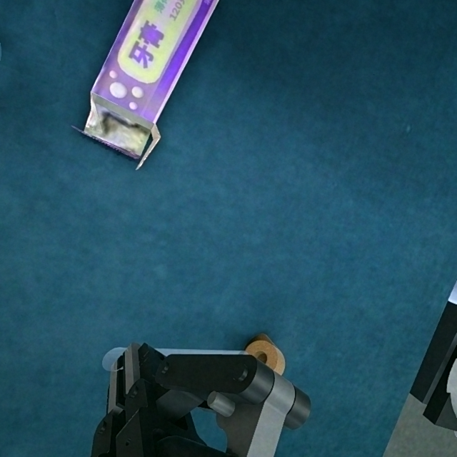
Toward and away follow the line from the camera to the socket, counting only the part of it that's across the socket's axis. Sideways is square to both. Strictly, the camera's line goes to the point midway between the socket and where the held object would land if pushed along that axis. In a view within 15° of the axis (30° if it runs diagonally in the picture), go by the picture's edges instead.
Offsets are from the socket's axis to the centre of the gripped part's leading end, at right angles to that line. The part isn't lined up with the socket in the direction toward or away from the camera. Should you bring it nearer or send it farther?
Nearer
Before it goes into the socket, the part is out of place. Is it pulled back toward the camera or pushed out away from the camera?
Pushed out
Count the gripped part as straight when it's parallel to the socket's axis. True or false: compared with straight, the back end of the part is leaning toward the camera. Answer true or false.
true
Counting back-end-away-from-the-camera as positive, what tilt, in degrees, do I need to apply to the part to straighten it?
5.2 degrees
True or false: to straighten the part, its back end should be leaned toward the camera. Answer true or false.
false
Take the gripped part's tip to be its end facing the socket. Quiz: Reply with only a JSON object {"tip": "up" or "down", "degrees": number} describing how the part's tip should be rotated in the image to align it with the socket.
{"tip": "down", "degrees": 9.6}
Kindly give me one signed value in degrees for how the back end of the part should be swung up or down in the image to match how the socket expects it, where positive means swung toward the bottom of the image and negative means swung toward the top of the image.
-9.6°
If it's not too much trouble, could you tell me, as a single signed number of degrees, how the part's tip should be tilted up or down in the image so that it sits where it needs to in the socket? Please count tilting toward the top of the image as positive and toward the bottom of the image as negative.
-9.6°
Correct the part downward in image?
No
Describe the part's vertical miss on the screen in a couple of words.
Too far down
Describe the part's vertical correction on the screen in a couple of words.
Move it up
